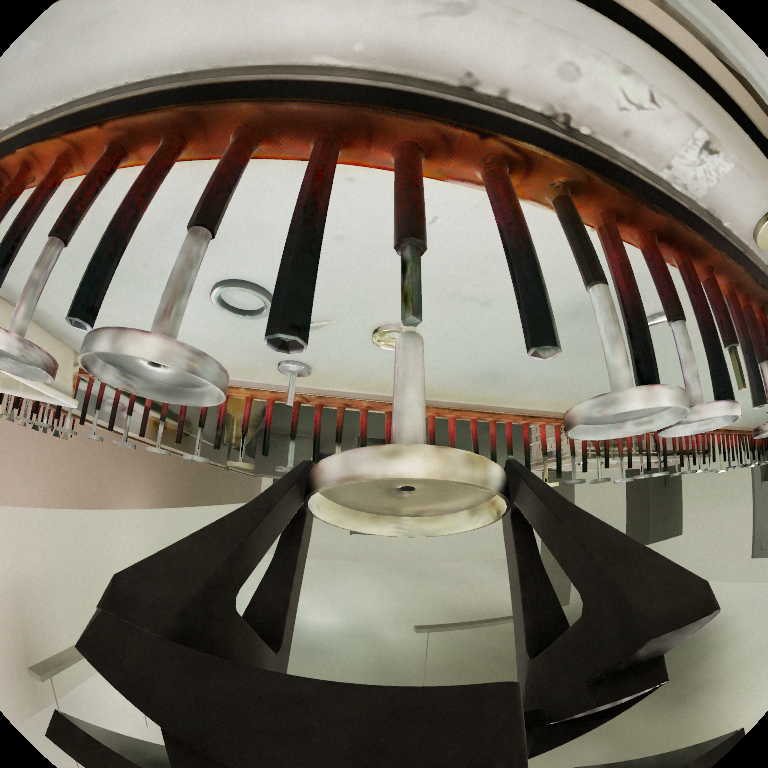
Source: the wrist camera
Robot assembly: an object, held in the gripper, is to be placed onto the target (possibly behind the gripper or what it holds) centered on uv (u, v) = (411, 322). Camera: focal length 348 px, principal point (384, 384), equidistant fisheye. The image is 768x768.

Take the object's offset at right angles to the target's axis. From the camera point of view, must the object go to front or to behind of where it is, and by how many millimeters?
To front, 9.0 mm
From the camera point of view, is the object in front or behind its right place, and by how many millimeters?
Behind, 9.0 mm
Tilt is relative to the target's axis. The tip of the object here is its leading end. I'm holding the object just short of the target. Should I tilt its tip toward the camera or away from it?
Toward the camera.
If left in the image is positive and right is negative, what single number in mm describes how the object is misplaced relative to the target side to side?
+0.7 mm
